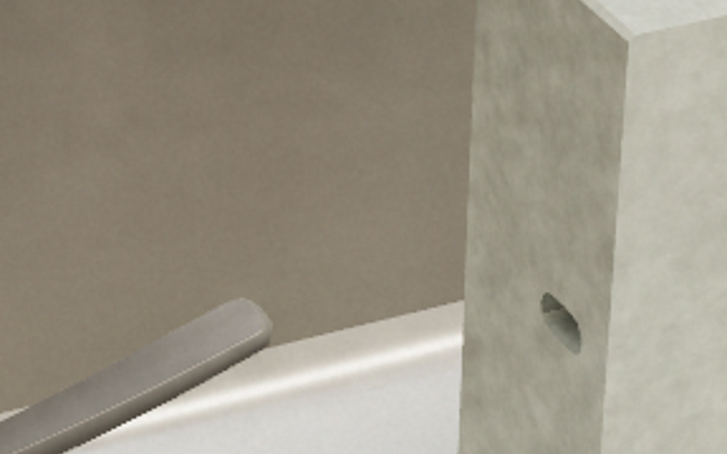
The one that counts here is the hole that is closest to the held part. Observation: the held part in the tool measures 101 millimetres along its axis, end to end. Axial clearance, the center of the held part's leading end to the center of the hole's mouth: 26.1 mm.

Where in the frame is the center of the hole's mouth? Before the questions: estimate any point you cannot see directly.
(561, 322)
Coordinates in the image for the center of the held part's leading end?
(266, 314)
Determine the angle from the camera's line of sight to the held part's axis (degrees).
80
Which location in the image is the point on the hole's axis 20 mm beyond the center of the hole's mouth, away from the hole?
(368, 371)
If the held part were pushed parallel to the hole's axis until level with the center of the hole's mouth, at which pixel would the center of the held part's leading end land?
(517, 254)
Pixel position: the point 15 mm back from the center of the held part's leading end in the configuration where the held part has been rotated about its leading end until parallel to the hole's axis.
(114, 351)
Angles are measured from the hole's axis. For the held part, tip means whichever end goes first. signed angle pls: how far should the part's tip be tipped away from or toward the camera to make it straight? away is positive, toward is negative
+10°
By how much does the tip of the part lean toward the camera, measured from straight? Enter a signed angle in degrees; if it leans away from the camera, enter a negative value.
10°
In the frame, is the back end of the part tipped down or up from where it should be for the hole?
down
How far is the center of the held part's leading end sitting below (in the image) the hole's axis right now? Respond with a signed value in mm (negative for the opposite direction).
-7.3
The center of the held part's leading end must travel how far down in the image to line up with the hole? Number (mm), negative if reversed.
7.3
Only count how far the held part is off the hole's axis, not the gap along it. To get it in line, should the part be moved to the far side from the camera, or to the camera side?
To the camera side, 5.8 mm.
